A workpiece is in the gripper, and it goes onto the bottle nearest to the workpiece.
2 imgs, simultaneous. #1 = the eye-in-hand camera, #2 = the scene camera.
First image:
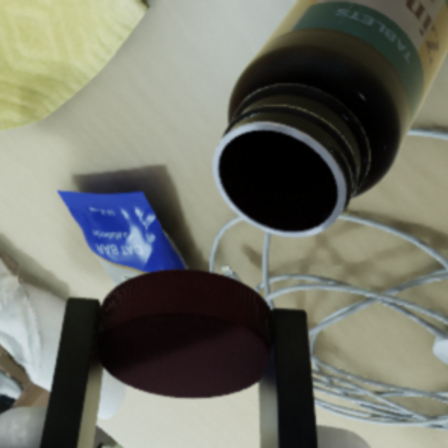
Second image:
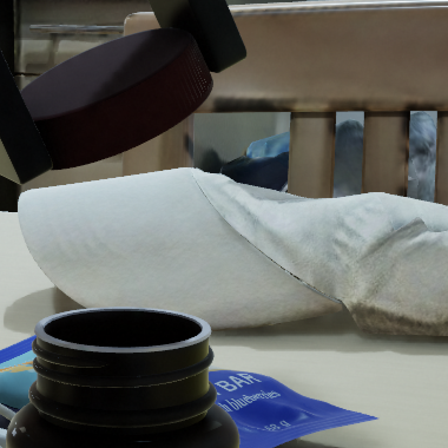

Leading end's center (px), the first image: (185, 322)
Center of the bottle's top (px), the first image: (275, 185)
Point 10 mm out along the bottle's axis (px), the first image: (258, 211)
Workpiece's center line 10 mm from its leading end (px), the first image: (183, 359)
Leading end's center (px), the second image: (117, 119)
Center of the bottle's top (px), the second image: (122, 327)
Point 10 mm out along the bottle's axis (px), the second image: (122, 277)
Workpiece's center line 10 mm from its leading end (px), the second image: (98, 75)
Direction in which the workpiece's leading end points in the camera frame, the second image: [0.40, 0.85, 0.34]
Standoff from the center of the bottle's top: 39.9 mm
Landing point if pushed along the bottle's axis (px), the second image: (117, 312)
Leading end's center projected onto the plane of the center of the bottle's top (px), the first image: (254, 211)

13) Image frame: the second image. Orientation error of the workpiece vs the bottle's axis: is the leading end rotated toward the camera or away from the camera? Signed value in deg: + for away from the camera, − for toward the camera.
12

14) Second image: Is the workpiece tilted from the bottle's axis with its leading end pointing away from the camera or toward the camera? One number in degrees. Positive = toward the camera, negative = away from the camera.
-12

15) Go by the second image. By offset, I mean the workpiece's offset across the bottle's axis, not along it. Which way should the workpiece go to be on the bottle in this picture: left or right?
right

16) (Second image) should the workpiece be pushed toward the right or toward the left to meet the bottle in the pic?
toward the right

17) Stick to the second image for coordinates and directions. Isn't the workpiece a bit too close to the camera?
No

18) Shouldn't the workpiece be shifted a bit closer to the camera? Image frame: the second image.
Yes

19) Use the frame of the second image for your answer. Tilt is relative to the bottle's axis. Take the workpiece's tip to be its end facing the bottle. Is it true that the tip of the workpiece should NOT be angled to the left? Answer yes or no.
no

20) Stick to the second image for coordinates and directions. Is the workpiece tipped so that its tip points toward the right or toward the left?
Its tip points toward the right.
